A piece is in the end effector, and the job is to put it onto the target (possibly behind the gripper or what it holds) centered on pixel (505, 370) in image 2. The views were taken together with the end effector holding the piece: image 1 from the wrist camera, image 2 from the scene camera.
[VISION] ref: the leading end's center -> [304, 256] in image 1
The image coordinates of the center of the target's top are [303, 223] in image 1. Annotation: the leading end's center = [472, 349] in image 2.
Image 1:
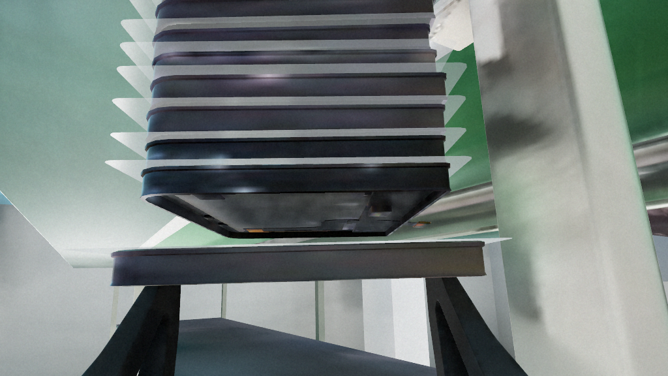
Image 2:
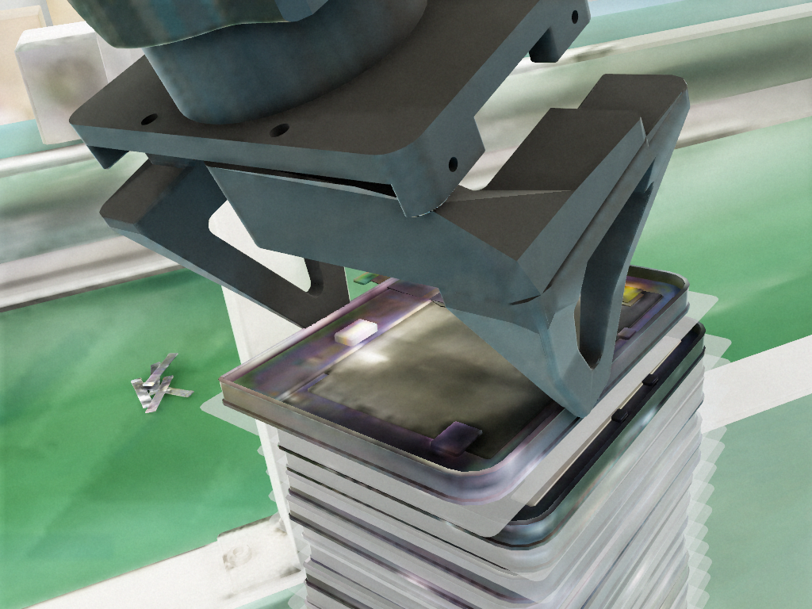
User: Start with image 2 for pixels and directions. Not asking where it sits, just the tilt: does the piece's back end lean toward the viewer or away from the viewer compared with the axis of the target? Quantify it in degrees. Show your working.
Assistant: If it were straight, the piece would be seen about 60° from end-on
It's seen about 61° from end-on
Its back end leans 61 - 60 = 1° away from the viewer, so its leading end points toward the viewer
Final answer: Away, 1°

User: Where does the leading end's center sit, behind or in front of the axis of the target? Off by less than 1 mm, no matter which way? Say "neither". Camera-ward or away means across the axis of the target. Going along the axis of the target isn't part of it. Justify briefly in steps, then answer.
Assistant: Image 2: leading end at [472, 349], target at [505, 370]
Image 1: leading end at [304, 256], target at [303, 223]
Let g be the gap along the axis, d the offset away from image 2's camera, and s the offset to the right in image 2
s ≈ -9.4 mm
In image 2 it looks 6.8 mm out along the axis: 0.85 g + 0.52 d + 0.01 s = 6.8
In image 1 it looks 0.3 mm across the axis (right is positive): 0.62 d - 0.78 s = 0.3
Solving: g = 15.0 mm, d = -11.3 mm
Final answer: In front

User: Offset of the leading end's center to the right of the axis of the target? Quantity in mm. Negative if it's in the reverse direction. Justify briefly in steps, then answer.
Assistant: Leading end at [472, 349], target at [505, 370]
Gap along the axis ≈ 14.9 mm
Pushed straight on, it lands at [476, 391]
Its miss has a component of 30.2 px to the left
Scale that way ≈ 3.2 px/mm
Offset = 30.2 / 3.2 = 9.4 mm
Final answer: -9.4
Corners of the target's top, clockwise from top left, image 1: [124, 196], [455, 189], [388, 236], [229, 240]
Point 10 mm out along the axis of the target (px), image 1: [303, 247]
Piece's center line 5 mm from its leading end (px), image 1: [304, 270]
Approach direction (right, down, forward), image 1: [-0.03, -0.97, 0.23]
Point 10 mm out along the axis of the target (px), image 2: [503, 343]
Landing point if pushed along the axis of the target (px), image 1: [304, 218]
